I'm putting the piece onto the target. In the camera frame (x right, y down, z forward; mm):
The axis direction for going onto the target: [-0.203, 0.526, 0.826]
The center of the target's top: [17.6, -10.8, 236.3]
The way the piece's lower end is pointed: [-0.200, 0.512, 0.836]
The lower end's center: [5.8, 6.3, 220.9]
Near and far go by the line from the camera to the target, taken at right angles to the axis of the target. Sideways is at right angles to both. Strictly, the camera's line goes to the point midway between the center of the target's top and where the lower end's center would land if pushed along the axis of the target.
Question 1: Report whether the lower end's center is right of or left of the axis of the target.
left
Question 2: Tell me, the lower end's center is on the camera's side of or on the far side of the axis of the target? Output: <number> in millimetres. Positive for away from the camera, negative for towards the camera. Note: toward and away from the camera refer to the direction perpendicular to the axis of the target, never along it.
-25.6
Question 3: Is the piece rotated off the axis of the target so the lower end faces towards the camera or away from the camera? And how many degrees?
1° away
